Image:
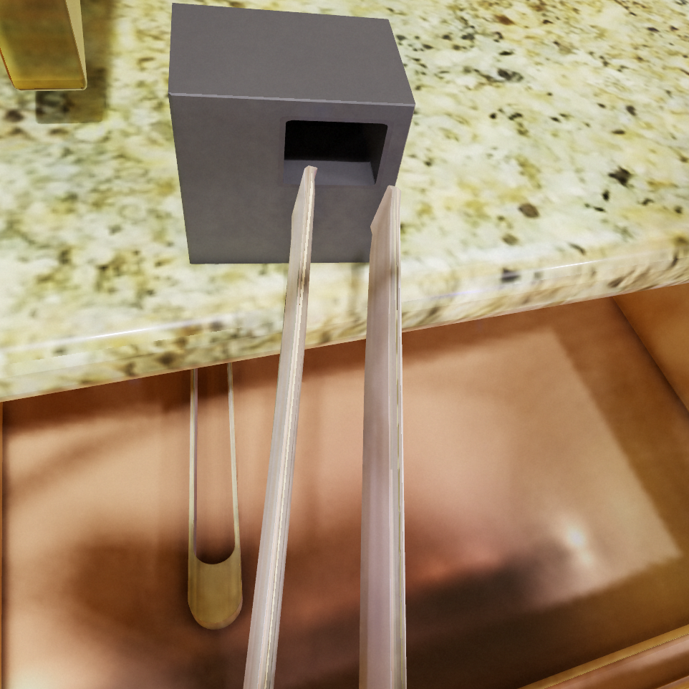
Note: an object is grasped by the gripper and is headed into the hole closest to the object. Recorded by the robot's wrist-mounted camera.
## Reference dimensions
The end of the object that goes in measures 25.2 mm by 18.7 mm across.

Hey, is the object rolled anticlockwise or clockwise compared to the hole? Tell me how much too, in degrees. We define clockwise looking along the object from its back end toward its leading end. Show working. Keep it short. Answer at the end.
Across its leading end, its midline runs from [299, 188] to [389, 209]
Matched to the hole, that would run from [298, 192] to [391, 204]
So it's rolled about 8° clockwise
=> Clockwise, 8°
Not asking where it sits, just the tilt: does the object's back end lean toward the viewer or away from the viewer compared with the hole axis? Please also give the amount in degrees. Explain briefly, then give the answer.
If it were straight, the object would be seen about 43° from end-on
It's seen about 44° from end-on
Its back end leans 44 - 43 = 1° away from the viewer, so its leading end points toward the viewer
=> Away, 1°
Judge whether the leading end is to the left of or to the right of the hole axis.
Right
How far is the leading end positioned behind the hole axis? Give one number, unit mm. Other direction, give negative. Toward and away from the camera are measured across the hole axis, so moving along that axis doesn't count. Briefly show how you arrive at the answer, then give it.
Leading end at [345, 198], hole at [333, 155]
Gap along the axis ≈ 23.0 mm
Pushed straight in, it lands at [334, 142]
Its miss has a component of 11.7 px toward the viewer
Scale that way ≈ 2.88 px/mm
Offset = 11.7 / 2.88 = 4.1 mm
=> -4.1
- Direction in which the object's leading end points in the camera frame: [0.02, -0.85, 0.52]
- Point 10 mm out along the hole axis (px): [338, 178]
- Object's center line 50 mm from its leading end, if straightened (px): [375, 357]
